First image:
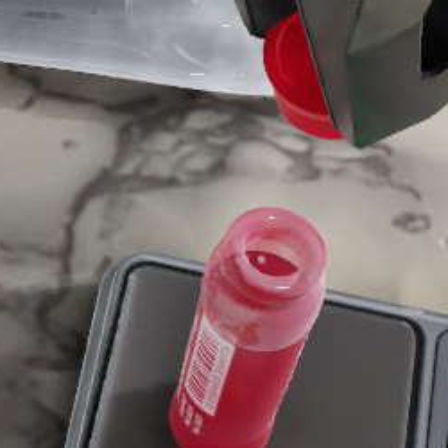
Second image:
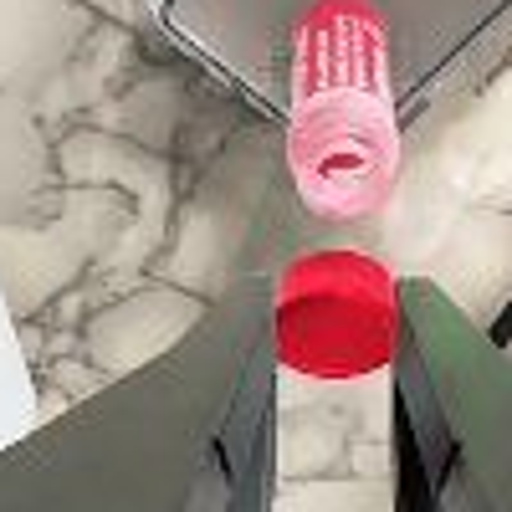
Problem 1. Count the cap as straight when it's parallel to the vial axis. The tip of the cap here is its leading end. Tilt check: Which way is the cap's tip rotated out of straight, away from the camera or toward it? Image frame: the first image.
The tip is rotated 10° away from the camera.
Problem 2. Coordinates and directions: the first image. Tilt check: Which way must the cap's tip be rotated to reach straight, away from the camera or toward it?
The tip must be rotated 10° toward the camera.
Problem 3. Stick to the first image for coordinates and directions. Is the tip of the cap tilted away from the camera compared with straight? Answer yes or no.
yes
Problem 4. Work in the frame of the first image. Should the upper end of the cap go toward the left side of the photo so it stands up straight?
No
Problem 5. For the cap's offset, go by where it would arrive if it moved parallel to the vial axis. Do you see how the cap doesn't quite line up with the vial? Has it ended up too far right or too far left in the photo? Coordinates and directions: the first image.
It's ended up too far right.
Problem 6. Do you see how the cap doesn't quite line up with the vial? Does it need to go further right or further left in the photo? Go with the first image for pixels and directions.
It needs to go further left.
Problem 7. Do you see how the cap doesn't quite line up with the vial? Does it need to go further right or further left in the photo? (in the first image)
It needs to go further left.
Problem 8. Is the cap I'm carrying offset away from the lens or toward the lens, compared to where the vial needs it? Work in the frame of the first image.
It's offset away from the lens.
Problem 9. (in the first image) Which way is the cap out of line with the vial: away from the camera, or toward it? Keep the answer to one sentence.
It is out of line away from the camera.
